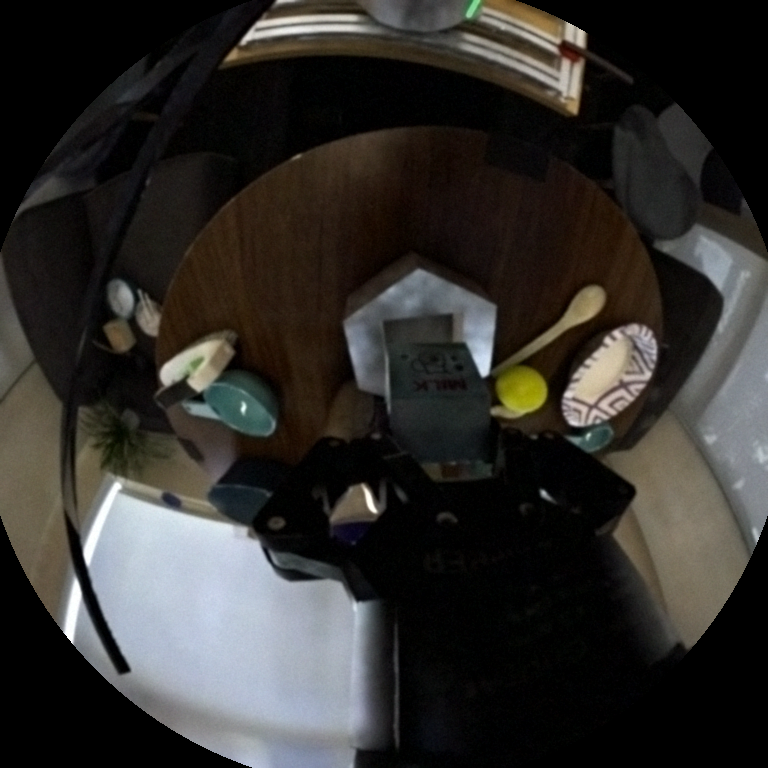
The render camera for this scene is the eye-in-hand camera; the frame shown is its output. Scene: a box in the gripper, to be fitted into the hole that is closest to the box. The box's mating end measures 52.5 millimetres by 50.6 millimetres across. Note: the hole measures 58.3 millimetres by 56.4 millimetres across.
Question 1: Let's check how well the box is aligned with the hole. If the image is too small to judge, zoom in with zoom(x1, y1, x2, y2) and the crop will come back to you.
zoom(320, 300, 560, 540)
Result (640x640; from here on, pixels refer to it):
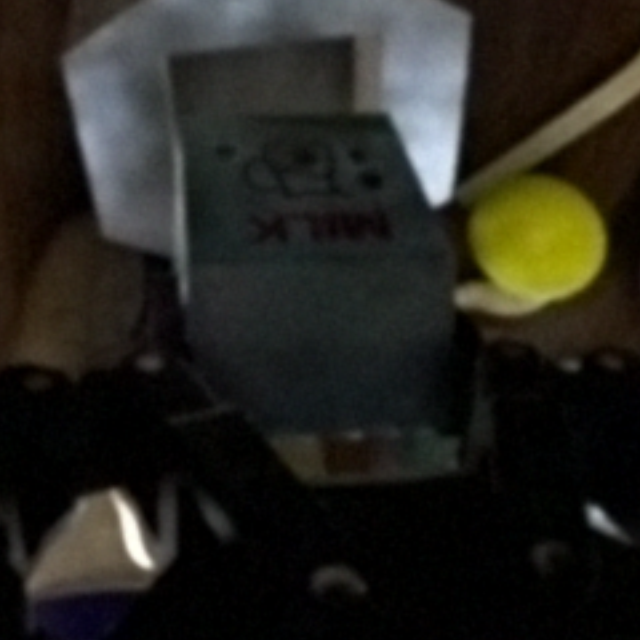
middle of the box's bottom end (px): [276, 192]
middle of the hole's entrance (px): [277, 133]
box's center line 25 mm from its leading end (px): [290, 258]
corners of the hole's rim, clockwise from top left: [158, 55], [383, 32], [375, 200], [183, 223]
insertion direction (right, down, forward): [-0.03, -0.66, 0.75]
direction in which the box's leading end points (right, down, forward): [-0.03, -0.65, 0.76]
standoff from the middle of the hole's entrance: 18.6 mm
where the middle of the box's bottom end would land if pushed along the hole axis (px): [266, 150]

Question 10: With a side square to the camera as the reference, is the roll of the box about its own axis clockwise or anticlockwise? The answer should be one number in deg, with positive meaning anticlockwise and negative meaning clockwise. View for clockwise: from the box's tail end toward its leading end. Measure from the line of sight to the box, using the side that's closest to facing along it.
-15

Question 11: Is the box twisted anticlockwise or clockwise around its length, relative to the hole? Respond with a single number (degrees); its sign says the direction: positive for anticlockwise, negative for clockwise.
-7

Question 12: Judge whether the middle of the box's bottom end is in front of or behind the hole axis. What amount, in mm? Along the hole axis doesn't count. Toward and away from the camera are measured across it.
behind, 4.6 mm

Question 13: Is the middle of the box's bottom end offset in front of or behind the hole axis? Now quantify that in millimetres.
behind, 4.6 mm

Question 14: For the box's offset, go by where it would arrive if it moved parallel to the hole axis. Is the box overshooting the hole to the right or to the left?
left

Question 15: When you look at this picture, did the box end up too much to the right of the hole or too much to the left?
left

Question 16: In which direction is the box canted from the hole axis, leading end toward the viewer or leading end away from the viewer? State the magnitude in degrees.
away, 1°
